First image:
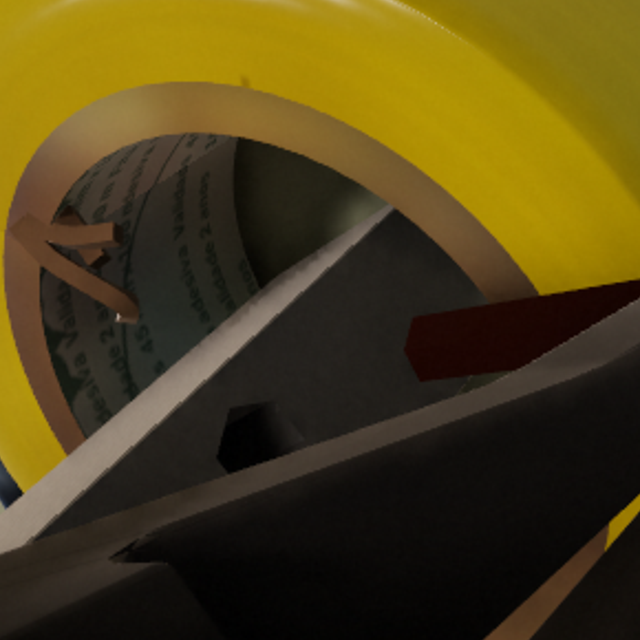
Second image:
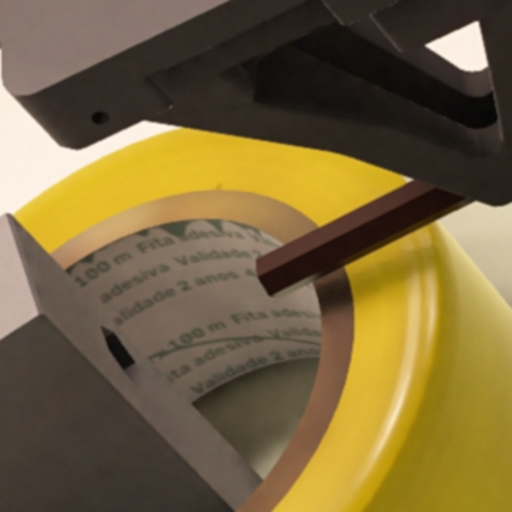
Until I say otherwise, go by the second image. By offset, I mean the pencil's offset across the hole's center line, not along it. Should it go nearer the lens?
Yes
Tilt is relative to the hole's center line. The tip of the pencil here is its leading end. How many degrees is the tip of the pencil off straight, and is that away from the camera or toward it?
13°, away from the camera
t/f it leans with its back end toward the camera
true
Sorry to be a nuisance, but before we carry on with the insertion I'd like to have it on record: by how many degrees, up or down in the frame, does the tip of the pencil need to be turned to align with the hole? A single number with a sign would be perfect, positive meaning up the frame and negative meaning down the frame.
-6°
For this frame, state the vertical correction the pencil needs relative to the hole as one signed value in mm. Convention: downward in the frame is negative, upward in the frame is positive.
+2.1 mm
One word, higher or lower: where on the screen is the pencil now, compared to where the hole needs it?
lower
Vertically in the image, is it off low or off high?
Low
